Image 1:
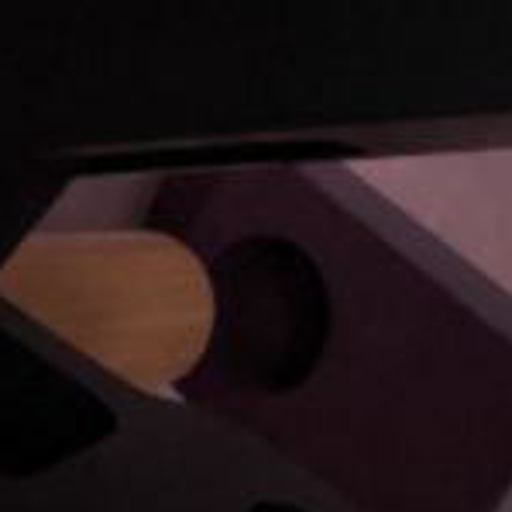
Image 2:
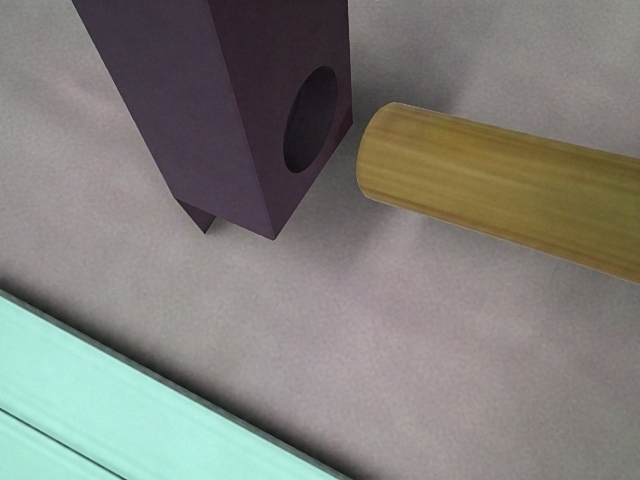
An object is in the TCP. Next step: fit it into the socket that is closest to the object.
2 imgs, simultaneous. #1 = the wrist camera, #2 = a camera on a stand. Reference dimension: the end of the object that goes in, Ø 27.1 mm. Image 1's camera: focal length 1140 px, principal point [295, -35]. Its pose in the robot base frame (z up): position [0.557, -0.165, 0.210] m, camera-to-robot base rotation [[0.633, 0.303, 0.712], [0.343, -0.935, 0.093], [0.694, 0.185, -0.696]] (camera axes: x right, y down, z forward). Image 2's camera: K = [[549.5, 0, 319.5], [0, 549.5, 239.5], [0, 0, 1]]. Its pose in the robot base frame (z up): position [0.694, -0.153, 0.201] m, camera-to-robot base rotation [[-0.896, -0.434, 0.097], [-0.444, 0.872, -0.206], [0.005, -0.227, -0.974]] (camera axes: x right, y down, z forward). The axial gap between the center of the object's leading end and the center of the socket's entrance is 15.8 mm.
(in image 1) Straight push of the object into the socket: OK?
Not yet. Tilt the object's tail end 3.4 deg up in the image and 11.9 deg away from the camera, pivoting on its leading end. Move the object 0.001 m down in the image and 0.015 m towards the camera. Then slide it straight in.
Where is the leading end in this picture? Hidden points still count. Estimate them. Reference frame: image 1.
[146, 308]
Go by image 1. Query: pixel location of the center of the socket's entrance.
[260, 313]
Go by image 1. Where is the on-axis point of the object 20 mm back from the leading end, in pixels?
[98, 315]
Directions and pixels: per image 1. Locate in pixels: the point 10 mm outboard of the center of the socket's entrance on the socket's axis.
[233, 314]
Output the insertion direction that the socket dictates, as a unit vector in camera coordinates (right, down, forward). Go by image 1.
[0.46, 0.25, 0.85]
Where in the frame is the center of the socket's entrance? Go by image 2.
[312, 121]
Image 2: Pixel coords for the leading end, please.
[380, 150]
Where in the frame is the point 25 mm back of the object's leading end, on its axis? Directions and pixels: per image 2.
[464, 173]
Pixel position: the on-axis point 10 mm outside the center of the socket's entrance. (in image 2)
[346, 133]
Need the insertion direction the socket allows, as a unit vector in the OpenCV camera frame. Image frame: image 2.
[-0.87, -0.37, 0.31]
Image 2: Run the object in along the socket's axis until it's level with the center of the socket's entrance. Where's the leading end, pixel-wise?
[329, 132]
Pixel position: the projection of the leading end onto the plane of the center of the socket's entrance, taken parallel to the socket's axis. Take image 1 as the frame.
[193, 308]
